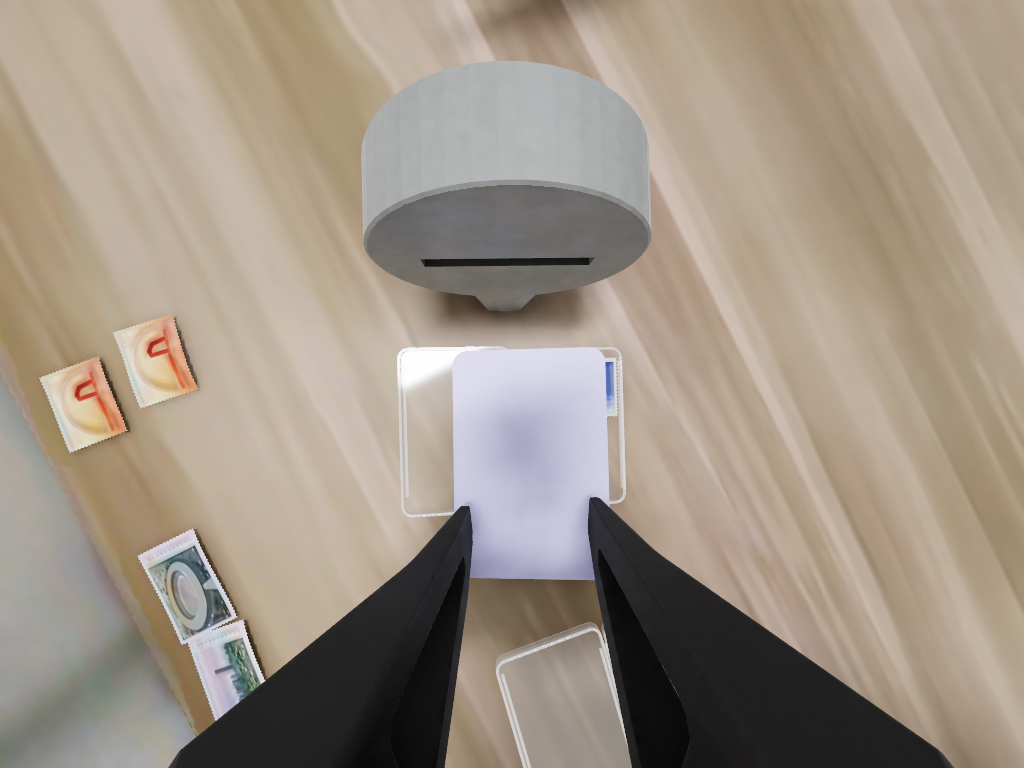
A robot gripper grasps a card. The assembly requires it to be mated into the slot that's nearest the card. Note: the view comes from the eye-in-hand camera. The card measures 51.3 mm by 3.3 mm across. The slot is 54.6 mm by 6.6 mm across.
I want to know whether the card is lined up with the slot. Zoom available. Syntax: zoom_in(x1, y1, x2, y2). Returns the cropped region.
zoom_in(300, 160, 740, 600)
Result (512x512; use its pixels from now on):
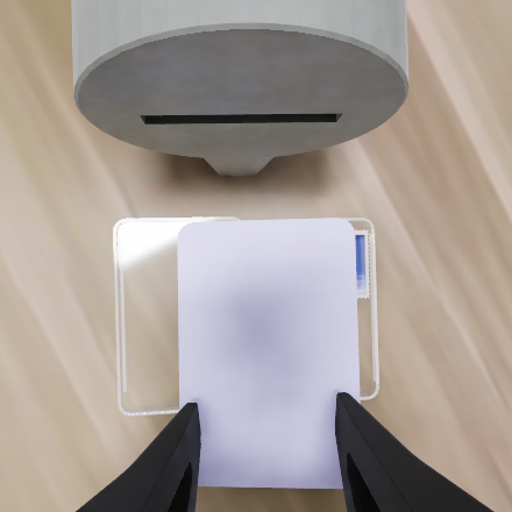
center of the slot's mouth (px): [242, 118]
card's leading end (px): [264, 220]
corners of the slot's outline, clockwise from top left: [139, 115], [343, 113], [336, 122], [145, 124]
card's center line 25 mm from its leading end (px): [266, 306]
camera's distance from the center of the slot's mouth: 11.6 cm
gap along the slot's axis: 27.6 mm
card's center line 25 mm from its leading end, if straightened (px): [266, 305]
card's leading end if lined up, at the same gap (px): [244, 218]
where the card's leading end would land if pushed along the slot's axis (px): [262, 126]

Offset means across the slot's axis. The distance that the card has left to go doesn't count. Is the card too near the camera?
No

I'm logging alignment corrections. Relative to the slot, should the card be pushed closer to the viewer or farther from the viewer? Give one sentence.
It should be pushed closer to the viewer.

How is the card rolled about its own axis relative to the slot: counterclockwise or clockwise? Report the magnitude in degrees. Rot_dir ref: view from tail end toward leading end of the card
6.3° counterclockwise

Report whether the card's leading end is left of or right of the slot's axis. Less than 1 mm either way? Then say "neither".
right

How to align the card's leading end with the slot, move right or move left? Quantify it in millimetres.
5.6 mm left

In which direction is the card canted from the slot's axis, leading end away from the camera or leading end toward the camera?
away

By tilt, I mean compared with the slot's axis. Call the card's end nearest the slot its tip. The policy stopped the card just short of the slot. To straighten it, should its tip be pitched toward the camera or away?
Its tip should be pitched toward the camera.
